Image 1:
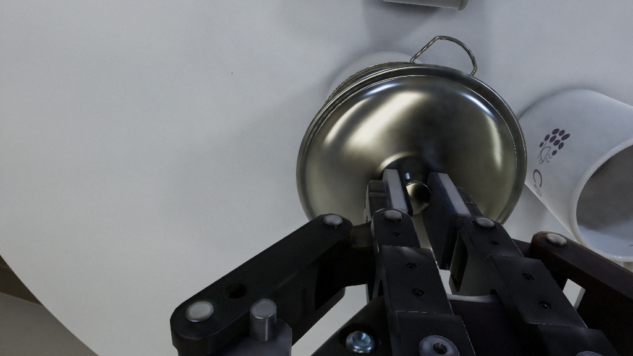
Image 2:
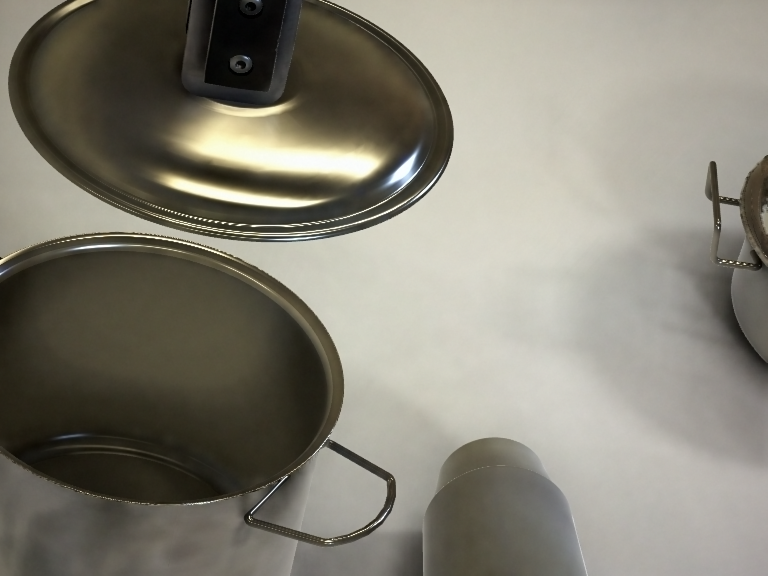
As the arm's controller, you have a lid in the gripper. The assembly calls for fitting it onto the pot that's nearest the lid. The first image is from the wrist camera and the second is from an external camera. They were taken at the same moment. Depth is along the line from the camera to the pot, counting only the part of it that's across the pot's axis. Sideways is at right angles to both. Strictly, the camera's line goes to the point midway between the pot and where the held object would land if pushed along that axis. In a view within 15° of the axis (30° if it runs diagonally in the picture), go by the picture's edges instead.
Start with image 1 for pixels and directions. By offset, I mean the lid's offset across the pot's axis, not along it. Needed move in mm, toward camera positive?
-10 mm
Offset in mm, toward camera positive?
10 mm
